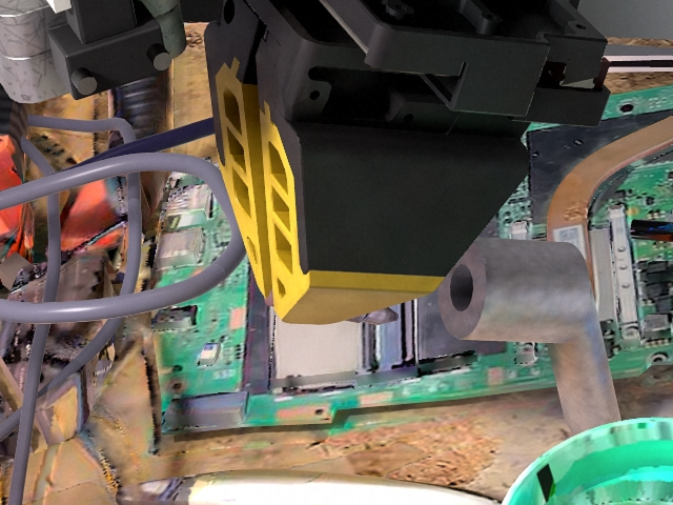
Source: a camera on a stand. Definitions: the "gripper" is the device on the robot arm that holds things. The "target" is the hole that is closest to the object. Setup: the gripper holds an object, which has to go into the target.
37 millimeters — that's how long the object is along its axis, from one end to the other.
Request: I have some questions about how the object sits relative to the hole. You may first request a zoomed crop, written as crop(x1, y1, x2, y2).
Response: crop(310, 170, 510, 370)
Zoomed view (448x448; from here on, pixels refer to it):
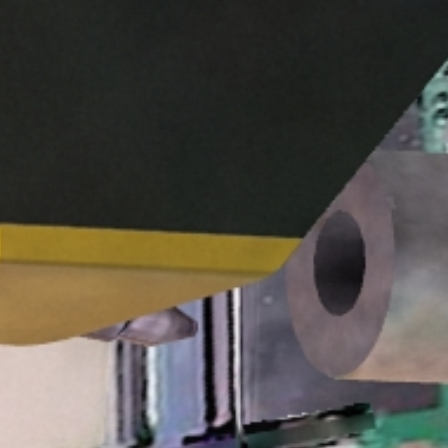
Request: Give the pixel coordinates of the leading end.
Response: (193, 328)
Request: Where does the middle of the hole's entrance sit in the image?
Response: (339, 263)
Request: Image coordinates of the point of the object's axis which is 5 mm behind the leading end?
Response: (155, 321)
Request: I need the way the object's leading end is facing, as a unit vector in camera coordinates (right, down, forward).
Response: [0.83, 0.17, 0.53]
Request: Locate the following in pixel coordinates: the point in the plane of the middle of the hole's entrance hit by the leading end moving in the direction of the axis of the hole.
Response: (315, 333)
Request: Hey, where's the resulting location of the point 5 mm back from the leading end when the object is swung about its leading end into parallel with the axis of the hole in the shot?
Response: (152, 326)
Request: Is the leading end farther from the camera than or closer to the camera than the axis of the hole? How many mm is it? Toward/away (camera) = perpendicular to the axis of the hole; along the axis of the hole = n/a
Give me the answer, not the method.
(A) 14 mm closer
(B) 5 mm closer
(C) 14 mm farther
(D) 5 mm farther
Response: D
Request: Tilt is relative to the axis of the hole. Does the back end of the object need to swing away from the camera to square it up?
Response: Yes
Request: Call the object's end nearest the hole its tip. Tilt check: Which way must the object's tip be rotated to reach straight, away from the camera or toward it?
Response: The tip must be rotated 7° toward the camera.
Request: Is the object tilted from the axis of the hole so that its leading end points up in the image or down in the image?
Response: down
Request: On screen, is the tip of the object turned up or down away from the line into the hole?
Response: down
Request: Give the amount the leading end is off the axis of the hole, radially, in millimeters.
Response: 9
